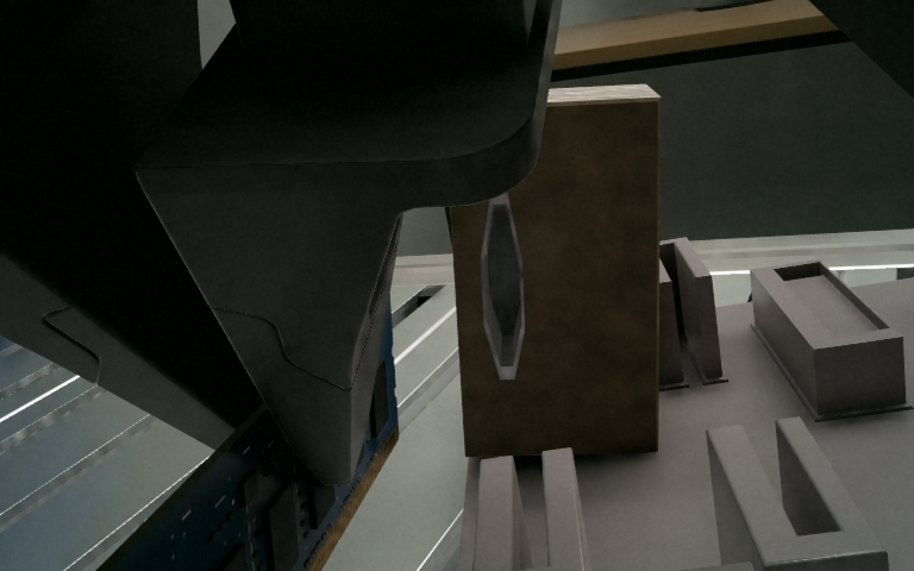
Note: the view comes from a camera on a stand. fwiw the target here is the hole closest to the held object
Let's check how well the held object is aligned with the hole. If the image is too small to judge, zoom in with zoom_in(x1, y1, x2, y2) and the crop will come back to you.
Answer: zoom_in(60, 10, 610, 560)
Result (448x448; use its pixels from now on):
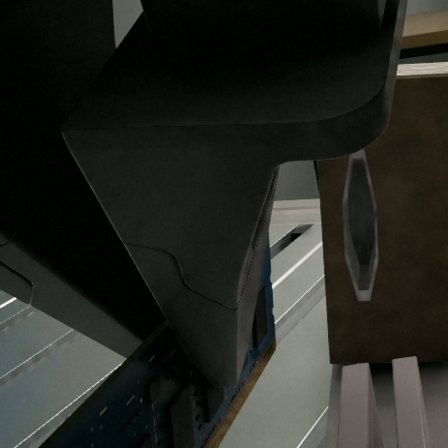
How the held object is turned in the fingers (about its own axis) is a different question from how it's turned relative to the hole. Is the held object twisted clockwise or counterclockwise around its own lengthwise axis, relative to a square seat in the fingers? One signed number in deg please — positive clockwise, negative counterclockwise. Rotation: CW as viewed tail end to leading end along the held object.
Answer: 1
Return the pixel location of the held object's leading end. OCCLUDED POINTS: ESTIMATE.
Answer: (269, 286)
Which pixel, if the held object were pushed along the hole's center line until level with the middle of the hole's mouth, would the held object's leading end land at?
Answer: (278, 259)
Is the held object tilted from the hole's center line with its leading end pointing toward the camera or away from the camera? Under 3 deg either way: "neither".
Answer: neither
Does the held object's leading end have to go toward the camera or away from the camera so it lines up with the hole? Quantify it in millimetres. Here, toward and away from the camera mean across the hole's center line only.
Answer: toward, 13 mm
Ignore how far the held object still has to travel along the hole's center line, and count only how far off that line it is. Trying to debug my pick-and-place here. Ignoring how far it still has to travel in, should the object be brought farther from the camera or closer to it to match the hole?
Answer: Closer
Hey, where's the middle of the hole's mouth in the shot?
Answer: (360, 226)
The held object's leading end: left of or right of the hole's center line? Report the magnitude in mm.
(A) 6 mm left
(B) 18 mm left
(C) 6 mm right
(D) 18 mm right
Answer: B
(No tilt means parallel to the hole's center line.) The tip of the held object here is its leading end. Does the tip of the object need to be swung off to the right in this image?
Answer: No.
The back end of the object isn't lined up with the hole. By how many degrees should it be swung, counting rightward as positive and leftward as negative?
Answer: +8°
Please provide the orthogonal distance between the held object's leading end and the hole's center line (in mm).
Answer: 22 mm
